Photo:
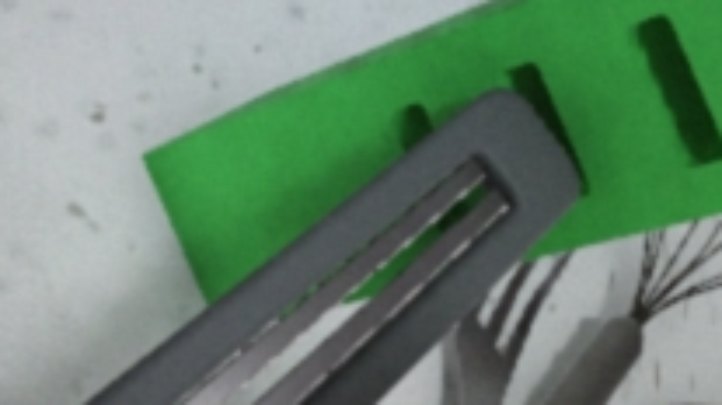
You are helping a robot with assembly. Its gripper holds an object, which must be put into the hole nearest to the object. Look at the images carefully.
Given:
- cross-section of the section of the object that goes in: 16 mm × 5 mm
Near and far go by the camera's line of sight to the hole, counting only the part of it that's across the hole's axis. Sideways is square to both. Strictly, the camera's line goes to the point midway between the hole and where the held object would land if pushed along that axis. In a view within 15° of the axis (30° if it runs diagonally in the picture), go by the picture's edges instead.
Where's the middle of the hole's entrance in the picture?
[544, 133]

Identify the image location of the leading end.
[541, 136]

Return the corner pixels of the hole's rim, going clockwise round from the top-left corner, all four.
[495, 74], [534, 59], [594, 194], [553, 205]

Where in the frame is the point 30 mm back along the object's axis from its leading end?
[338, 315]

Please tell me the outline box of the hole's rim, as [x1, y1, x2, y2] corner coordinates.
[495, 59, 594, 205]

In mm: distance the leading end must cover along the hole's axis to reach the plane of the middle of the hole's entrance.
1 mm

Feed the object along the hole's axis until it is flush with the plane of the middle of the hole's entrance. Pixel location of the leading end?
[545, 132]

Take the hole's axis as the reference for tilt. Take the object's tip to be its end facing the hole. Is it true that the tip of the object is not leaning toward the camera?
No

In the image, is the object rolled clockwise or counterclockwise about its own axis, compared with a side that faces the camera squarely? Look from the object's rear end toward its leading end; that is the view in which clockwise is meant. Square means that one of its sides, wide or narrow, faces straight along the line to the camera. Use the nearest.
Clockwise

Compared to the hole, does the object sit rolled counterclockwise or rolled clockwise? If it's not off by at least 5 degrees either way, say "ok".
Counterclockwise

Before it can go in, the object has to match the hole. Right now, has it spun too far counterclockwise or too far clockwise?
counterclockwise
